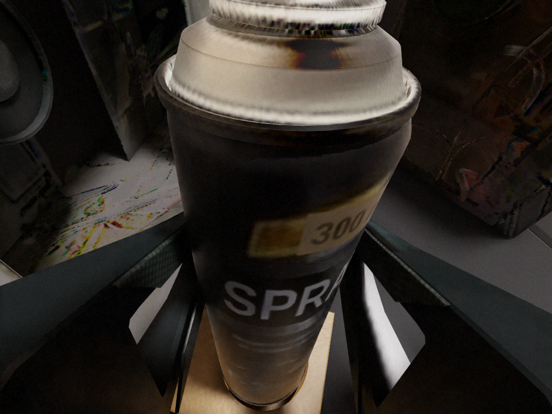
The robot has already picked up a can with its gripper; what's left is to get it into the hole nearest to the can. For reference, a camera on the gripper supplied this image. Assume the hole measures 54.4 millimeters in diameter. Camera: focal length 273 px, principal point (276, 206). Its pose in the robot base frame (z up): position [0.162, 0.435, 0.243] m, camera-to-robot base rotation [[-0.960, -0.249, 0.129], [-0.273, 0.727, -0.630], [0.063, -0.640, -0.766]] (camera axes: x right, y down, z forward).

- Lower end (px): (263, 353)
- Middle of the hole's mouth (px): (265, 355)
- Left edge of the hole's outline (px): (220, 355)
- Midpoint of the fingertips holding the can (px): (277, 219)
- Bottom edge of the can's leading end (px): (262, 406)
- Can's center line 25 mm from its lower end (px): (265, 336)

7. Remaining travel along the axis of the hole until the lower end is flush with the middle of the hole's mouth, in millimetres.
Unclear from nearly end-on: probably 0 to 11 mm. A side view would settle it.
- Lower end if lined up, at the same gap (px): (265, 354)
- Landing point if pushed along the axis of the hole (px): (263, 354)

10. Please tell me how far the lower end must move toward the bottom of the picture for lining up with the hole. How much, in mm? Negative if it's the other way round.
0.8

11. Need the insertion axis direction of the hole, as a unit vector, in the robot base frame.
[0.00, 0.00, -1.00]

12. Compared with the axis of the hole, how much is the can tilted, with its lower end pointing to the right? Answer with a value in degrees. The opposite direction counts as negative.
0

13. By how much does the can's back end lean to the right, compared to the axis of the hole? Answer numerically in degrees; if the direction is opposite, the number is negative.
0

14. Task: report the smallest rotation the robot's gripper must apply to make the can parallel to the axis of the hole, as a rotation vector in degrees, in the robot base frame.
[-6, -2, 0]

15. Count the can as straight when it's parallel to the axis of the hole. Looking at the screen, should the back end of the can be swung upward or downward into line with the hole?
downward

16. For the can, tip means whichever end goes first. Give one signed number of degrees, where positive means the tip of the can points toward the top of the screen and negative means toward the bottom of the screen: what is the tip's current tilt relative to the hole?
-6

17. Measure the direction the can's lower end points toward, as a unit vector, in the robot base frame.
[-0.03, 0.11, -0.99]
